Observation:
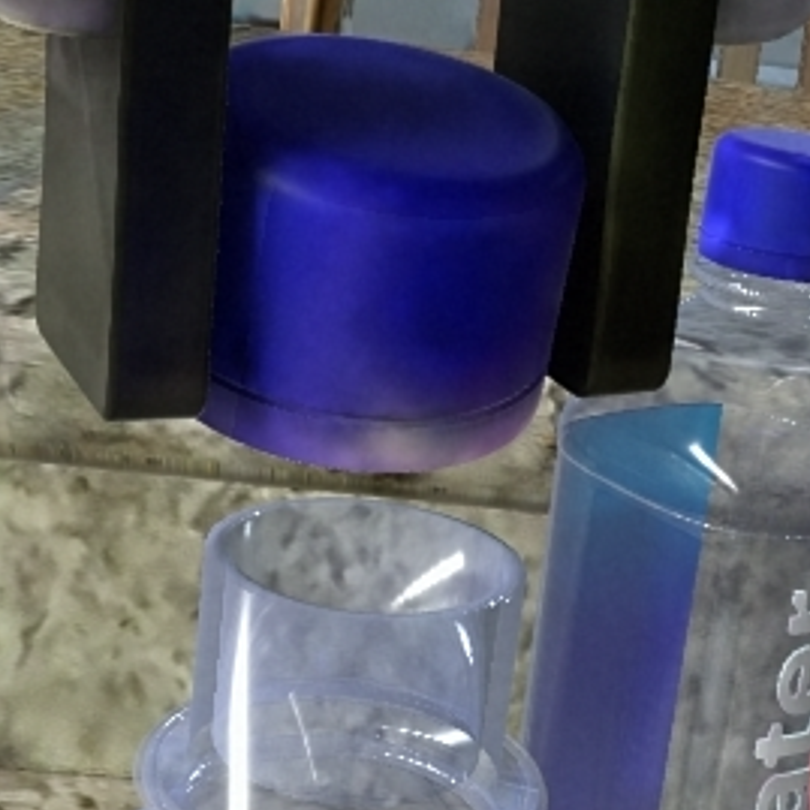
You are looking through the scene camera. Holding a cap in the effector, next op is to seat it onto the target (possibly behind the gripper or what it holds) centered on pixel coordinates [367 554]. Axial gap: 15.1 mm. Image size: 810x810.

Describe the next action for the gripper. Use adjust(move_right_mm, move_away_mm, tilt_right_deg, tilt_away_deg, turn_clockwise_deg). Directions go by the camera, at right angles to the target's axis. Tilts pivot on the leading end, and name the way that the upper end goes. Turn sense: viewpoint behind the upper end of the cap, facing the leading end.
adjust(3.4, -1.4, -4, 13, 0)

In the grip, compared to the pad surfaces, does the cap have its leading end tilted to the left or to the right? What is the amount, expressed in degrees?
left, 0.3°

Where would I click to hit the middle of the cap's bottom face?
[342, 362]

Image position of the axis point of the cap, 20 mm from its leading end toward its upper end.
[384, 122]

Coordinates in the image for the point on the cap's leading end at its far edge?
[356, 271]

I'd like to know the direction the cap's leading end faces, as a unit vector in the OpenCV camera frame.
[-0.20, 0.84, 0.50]

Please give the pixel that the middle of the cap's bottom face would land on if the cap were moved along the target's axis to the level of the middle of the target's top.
[324, 544]

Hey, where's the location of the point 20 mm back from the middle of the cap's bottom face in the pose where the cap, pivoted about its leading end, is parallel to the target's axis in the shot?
[367, 102]
